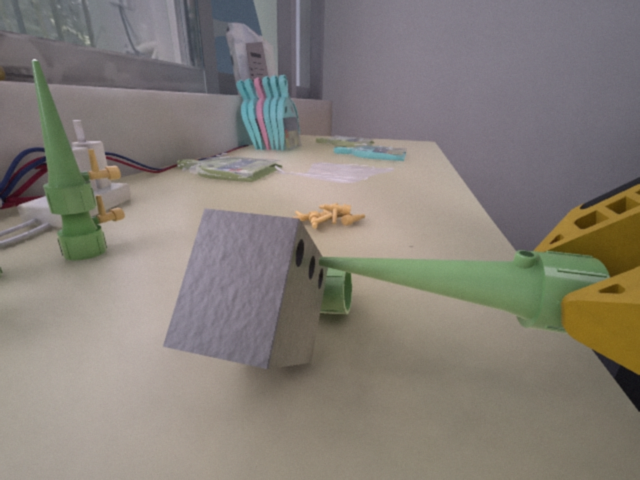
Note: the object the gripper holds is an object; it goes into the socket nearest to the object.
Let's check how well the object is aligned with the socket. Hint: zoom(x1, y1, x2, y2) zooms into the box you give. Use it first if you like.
zoom(280, 230, 380, 330)
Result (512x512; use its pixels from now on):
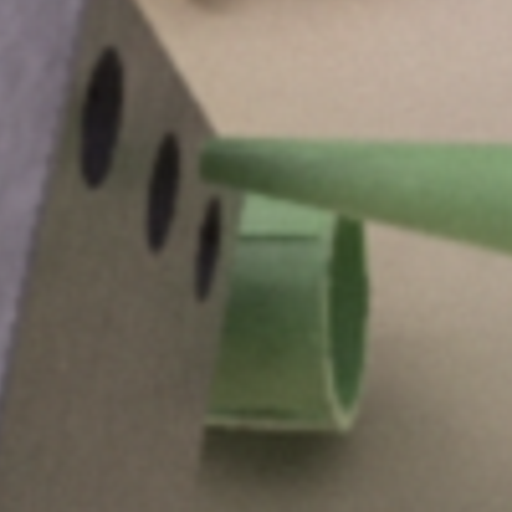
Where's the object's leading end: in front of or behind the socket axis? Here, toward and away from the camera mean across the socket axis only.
behind
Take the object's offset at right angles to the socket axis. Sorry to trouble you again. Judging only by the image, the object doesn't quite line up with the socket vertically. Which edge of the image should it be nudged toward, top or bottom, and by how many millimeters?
Bottom, 3.3 mm
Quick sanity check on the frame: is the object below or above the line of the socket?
Above
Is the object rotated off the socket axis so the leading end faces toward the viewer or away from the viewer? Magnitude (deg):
0°
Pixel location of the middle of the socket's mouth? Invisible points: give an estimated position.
(163, 192)
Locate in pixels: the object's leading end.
(193, 157)
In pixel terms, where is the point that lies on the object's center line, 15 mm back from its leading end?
(365, 180)
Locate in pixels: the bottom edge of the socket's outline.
(154, 254)
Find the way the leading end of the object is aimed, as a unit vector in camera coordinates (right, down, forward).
[-0.97, -0.12, 0.22]
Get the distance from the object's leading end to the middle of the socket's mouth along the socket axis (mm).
1.4
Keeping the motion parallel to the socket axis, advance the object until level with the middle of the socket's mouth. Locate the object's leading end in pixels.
(177, 154)
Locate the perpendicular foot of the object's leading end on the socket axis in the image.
(179, 194)
